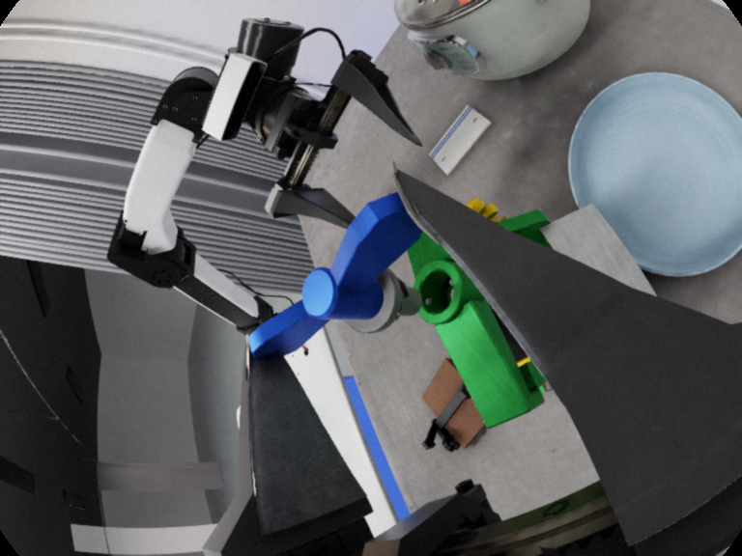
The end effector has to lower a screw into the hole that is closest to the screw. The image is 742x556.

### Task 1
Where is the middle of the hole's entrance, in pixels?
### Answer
(435, 291)

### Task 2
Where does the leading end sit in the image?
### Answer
(411, 301)

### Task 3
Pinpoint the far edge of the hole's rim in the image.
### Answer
(419, 289)

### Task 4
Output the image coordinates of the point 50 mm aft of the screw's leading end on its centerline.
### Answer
(322, 293)

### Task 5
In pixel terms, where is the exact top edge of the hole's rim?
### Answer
(437, 269)

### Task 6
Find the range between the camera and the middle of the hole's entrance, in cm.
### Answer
14.3 cm

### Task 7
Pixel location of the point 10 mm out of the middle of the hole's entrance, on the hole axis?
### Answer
(420, 289)

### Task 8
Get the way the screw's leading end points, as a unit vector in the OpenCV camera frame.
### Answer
[0.61, 0.11, 0.78]

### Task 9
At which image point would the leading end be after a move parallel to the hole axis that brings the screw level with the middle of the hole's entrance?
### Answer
(437, 304)

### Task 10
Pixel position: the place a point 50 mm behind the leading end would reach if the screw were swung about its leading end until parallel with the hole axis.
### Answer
(300, 290)

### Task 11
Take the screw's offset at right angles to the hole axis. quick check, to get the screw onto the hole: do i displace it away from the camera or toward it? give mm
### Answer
away from the camera, 2 mm

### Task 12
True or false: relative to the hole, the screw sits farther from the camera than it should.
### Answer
False

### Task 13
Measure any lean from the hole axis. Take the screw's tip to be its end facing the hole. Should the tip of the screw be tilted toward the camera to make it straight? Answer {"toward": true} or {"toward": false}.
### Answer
{"toward": true}

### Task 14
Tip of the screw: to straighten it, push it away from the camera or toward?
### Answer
Toward
